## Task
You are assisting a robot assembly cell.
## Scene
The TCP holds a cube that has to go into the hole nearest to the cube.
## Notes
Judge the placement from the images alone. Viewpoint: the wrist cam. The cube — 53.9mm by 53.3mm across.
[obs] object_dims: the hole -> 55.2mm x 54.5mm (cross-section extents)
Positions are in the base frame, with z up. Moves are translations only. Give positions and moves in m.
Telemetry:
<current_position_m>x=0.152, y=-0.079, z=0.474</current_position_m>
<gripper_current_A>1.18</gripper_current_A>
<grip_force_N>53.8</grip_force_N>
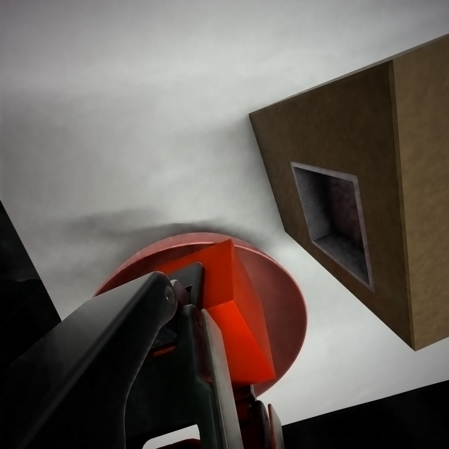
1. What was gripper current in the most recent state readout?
1.18 A
